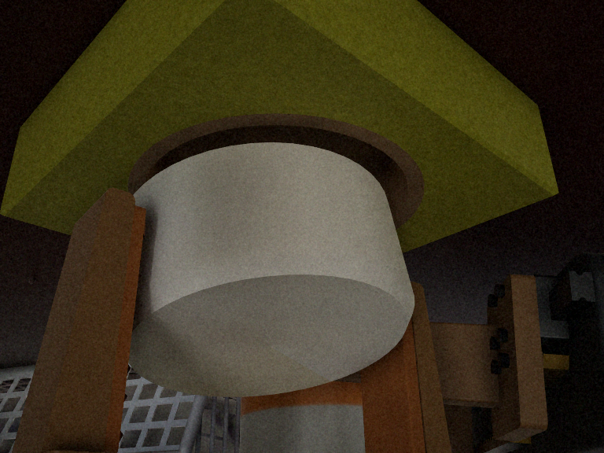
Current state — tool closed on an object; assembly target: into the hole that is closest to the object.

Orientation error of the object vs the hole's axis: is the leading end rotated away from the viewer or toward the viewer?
away
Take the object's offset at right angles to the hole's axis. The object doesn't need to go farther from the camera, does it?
Yes, it does.
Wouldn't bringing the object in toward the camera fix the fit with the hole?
No
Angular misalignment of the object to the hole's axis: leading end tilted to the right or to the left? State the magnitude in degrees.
left, 6 deg
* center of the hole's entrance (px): (277,202)
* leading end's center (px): (257,234)
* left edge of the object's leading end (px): (121,245)
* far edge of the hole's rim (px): (275,254)
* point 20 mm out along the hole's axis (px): (277,295)
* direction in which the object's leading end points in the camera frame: [-0.13, -0.81, 0.57]
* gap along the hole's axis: 9 mm
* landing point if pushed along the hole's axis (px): (258,196)
